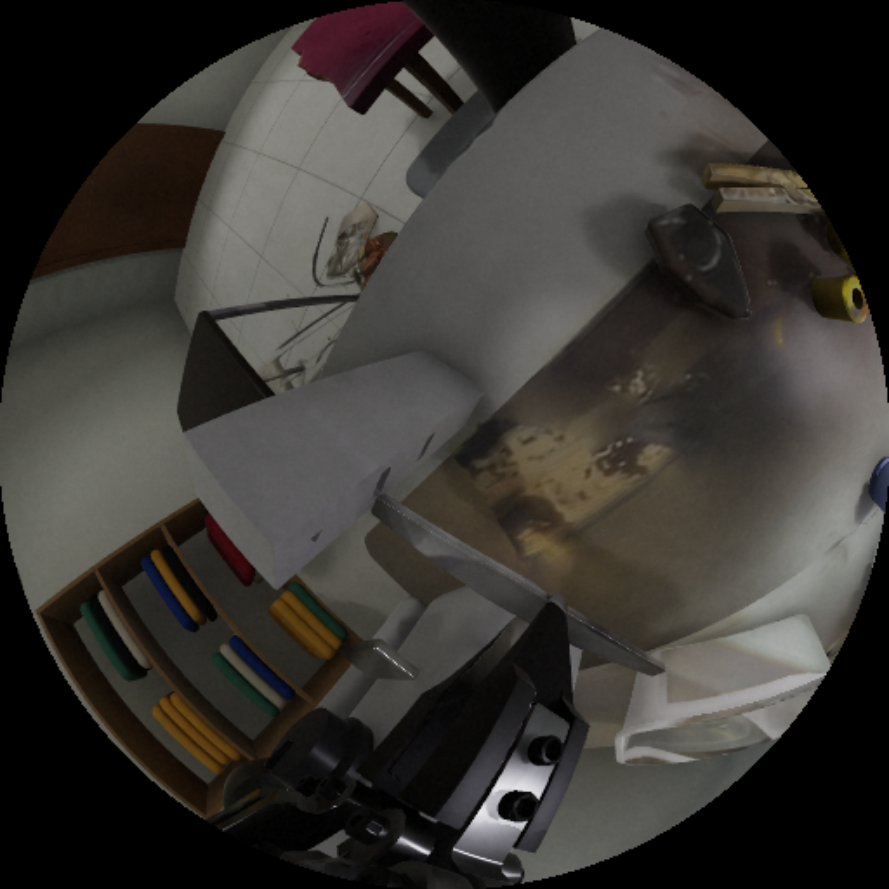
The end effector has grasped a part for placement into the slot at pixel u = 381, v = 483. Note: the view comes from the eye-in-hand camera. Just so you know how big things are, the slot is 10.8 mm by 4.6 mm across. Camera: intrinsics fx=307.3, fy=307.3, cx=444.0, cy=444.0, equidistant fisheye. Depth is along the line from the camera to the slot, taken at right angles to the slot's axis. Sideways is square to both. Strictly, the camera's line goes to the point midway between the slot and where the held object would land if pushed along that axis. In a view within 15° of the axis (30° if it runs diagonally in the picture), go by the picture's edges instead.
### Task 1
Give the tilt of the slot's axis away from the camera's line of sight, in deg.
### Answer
76°
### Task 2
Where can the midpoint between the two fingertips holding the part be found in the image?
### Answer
(546, 602)
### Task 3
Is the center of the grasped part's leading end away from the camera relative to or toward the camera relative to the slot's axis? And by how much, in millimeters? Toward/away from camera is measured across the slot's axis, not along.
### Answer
Away, 8.7 mm
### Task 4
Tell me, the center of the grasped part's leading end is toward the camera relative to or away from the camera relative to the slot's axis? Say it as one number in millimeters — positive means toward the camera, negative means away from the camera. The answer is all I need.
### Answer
-8.7
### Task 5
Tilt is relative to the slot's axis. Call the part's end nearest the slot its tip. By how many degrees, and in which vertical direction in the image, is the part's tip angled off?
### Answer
2° down
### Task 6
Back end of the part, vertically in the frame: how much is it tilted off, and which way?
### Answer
2°, up
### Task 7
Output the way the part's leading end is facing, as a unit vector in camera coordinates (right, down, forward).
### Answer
[-0.82, -0.53, 0.21]
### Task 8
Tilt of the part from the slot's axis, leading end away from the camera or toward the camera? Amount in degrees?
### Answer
Away, 3°
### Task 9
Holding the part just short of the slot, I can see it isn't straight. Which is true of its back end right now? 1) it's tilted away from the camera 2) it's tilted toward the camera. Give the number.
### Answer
2
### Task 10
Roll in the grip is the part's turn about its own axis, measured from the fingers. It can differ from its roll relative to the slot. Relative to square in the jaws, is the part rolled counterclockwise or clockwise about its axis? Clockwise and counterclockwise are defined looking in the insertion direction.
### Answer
Clockwise
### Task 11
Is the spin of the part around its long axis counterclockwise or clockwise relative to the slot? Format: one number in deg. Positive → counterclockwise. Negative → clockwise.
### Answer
-11
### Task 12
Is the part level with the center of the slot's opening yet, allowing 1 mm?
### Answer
Yes
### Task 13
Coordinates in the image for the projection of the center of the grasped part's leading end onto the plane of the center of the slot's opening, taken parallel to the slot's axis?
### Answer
(376, 502)
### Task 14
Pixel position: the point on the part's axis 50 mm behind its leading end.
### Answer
(528, 603)
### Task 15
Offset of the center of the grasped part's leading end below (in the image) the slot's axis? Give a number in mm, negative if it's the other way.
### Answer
+4.7
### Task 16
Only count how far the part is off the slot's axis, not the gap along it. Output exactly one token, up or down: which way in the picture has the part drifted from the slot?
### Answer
down
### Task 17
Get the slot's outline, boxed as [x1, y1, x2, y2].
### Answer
[370, 464, 392, 501]
